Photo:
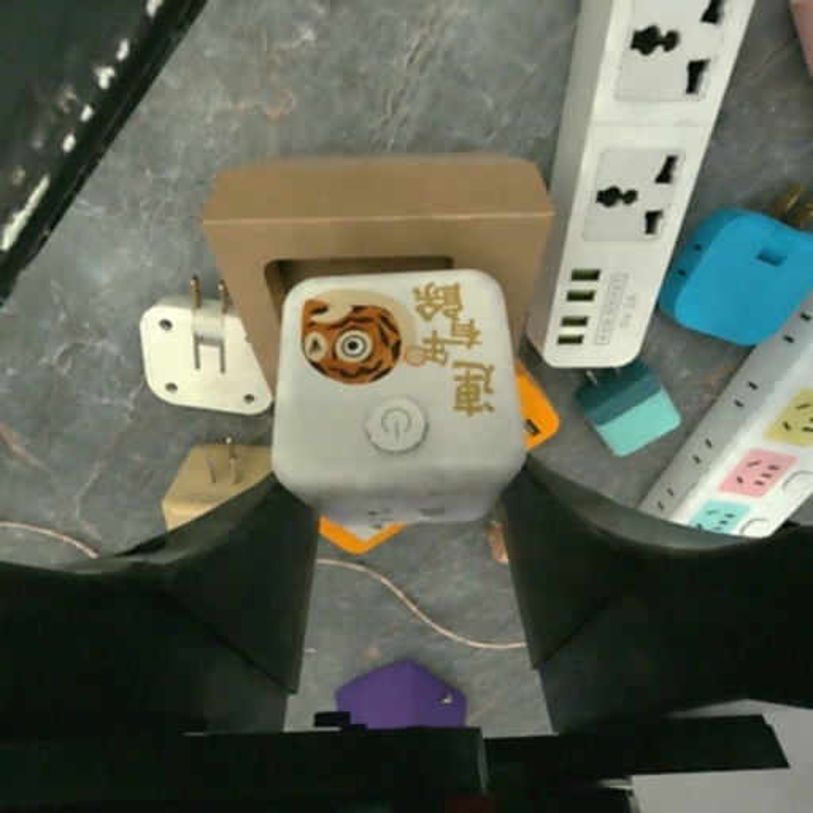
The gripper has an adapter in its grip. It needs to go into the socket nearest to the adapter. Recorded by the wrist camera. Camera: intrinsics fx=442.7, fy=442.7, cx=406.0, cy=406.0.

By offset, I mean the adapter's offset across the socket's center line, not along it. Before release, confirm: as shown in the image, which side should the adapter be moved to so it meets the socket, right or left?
Left
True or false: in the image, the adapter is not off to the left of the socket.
True
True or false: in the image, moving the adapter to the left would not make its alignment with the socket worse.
True
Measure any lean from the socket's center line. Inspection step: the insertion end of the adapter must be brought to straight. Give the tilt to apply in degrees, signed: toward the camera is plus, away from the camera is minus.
-13°
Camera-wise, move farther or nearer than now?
Farther
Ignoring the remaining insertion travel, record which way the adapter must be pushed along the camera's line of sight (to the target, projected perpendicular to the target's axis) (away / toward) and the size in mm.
Away, 15 mm
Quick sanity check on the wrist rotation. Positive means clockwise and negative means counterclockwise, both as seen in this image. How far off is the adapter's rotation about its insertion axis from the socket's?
-2°
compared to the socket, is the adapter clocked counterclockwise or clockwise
counterclockwise
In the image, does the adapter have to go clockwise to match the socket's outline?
Yes.
